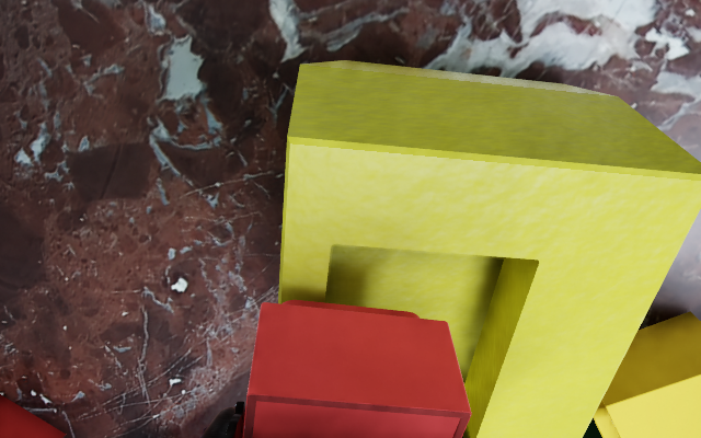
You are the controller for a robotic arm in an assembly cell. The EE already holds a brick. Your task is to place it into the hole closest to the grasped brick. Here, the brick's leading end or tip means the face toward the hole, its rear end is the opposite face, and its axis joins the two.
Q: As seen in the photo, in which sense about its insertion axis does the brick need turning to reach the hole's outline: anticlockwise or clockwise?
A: anticlockwise

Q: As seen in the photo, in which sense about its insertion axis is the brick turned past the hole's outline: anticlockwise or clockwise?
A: clockwise

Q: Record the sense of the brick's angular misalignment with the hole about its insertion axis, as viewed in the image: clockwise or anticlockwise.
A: clockwise

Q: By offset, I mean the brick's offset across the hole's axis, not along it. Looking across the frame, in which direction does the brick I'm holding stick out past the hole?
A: To the left.

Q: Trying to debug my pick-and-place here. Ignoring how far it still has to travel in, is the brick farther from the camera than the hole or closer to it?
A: Farther

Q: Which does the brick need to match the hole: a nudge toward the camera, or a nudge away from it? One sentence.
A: It needs a nudge toward the camera.
